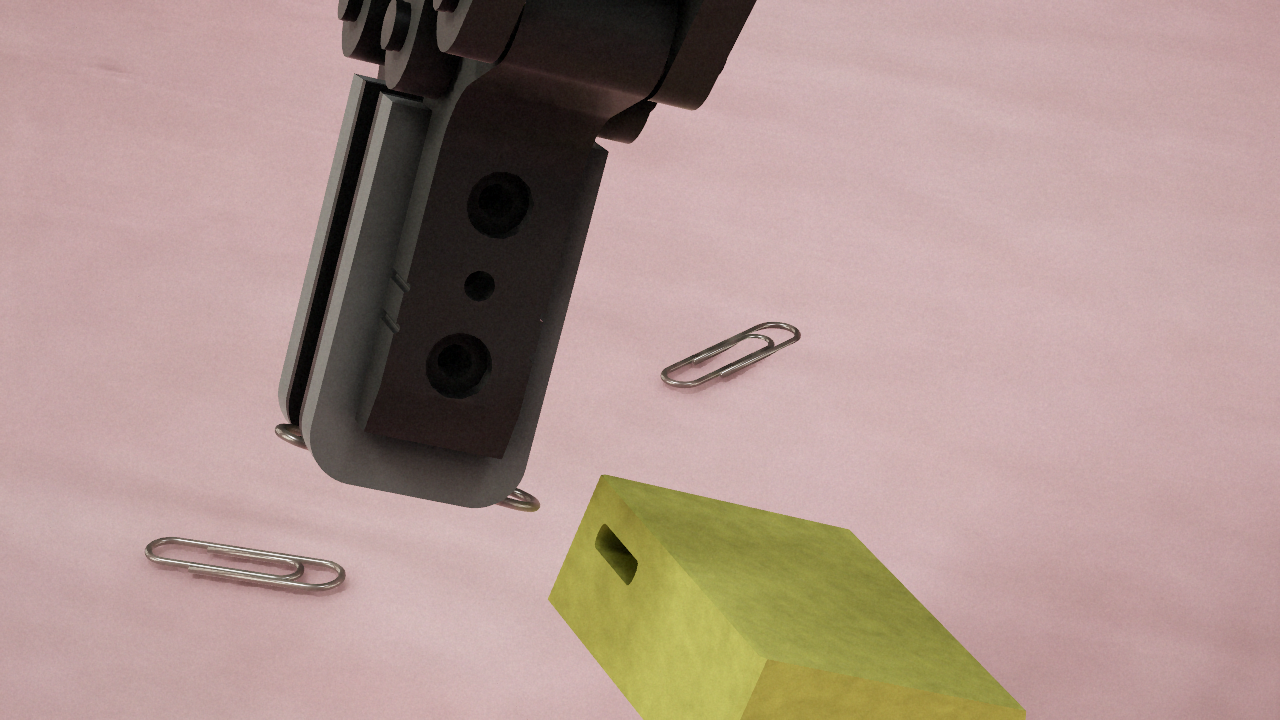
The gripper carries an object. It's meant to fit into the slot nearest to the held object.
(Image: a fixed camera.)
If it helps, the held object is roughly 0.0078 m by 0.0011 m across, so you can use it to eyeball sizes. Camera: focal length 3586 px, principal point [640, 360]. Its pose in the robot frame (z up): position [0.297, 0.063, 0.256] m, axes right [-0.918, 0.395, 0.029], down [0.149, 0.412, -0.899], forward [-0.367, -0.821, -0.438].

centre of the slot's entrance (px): [616, 554]
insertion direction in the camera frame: [0.84, 0.21, 0.51]
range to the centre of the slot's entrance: 36.9 cm
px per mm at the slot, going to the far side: 5.0
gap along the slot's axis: 9.3 mm
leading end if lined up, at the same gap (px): [538, 537]
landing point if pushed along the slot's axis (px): [616, 521]
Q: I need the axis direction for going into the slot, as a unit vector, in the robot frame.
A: [-0.92, 0.00, -0.38]
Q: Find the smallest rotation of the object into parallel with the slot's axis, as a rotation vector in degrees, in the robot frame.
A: [-5, -1, 12]
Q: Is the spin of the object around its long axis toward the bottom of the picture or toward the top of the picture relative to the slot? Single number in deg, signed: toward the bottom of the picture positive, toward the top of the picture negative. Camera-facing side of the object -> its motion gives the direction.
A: -8.5
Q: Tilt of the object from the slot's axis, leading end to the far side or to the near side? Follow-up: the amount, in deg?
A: 12.5° to the near side
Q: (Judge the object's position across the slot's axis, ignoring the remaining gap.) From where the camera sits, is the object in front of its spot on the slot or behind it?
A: behind
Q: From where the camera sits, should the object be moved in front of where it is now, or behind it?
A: in front
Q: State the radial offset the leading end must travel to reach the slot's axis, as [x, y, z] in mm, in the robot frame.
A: [1.0, 2.4, -2.4]
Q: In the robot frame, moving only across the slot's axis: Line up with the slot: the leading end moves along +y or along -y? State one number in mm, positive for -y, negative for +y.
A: -2.4
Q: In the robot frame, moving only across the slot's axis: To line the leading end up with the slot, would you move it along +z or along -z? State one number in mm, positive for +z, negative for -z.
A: -2.4
